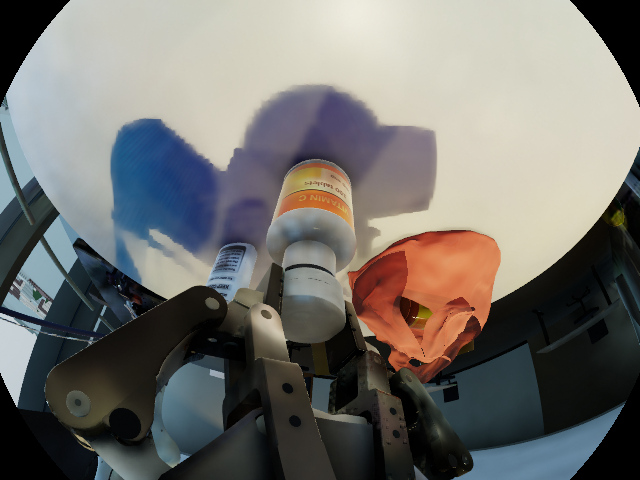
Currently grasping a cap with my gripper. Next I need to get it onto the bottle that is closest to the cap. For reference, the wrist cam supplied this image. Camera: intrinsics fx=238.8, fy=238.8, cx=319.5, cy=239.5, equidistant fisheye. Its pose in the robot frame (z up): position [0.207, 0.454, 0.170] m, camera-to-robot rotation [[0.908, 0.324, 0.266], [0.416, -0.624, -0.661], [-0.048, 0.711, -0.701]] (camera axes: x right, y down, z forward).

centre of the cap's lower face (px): [307, 294]
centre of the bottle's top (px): [307, 281]
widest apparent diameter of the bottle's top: 56 px
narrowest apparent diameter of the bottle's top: 31 px
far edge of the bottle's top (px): [306, 295]
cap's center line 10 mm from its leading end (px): [306, 308]
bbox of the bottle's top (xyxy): [279, 263, 335, 295]
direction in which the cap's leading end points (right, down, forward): [0.03, -0.55, 0.84]
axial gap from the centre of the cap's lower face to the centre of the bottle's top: 9 mm
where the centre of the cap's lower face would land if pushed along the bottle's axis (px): [308, 281]
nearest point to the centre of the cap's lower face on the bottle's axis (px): [306, 293]
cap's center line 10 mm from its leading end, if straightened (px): [305, 310]
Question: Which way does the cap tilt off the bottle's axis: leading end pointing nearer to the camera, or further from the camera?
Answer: further
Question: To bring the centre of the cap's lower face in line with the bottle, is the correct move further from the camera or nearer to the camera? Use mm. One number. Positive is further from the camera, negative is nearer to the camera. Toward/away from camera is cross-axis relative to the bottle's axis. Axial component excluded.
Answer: -1
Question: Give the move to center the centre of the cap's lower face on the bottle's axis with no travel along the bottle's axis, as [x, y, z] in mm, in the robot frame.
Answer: [-0.8, 0.3, 0.0]
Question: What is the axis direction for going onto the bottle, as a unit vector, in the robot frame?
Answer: [0.00, 0.00, -1.00]
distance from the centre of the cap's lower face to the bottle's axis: 1 mm
